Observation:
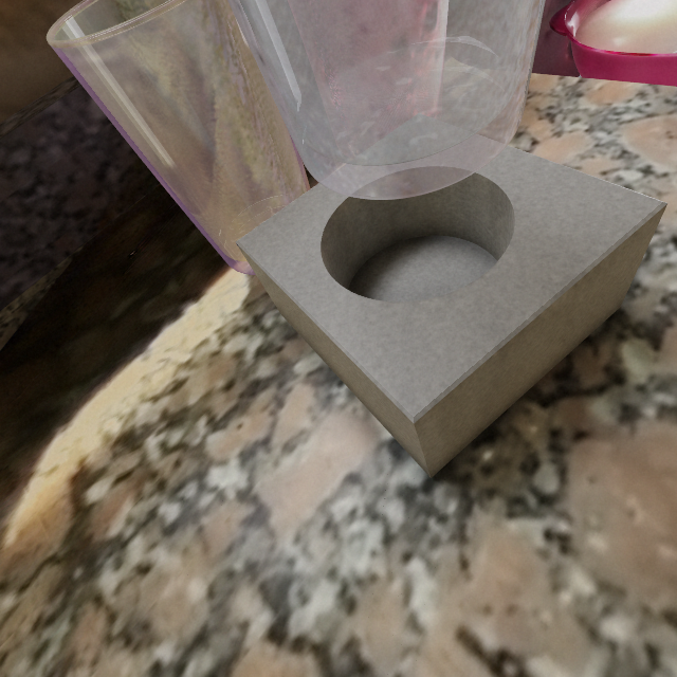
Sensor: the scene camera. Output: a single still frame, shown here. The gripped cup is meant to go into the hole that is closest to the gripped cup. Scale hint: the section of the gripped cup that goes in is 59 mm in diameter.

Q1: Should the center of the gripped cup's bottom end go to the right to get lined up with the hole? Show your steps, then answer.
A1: Bottom at (405, 128), hole at (411, 226)
Gap along the axis ≈ 32.6 mm
Pushed straight in, it lands at (419, 226)
Its miss has a component of 8.2 px to the right
Scale that way ≈ 3.2 px/mm
Offset = 8.2 / 3.2 = 2.6 mm
Answer: No
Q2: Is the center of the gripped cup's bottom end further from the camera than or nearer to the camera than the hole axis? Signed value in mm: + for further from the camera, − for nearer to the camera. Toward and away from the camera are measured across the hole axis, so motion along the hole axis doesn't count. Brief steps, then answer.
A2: Bottom at (405, 128), hole at (411, 226)
Gap along the axis ≈ 32.6 mm
Pushed straight in, it lands at (419, 226)
Its miss has a component of 1.2 px nearer to the camera
Scale that way ≈ 2.11 px/mm
Offset = 1.2 / 2.11 = 0.6 mm
Answer: -0.6
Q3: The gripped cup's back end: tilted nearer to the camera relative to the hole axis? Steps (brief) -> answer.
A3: If it were straight, the gripped cup would be seen about 61° from end-on
It's seen about 57° from end-on
Its back end leans 61 - 57 = 4° nearer to the camera, so its bottom points further from the camera
Answer: Yes
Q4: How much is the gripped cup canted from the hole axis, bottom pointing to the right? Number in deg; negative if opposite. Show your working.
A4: Bottom at (405, 128)
20 mm back along its center line: (394, 43)
If it were straight, that would be at (393, 41)
The difference has a component of 0.8 px to the right
At about 4.8 px/mm, that's 0.8 / 4.8 = 0.2 mm
Its back end leans asin(0.2 / 20) = 1° that way, so its bottom points to the left
Answer: -1
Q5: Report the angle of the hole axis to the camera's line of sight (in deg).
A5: 49
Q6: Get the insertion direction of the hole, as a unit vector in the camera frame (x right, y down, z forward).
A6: [0.27, 0.55, 0.79]
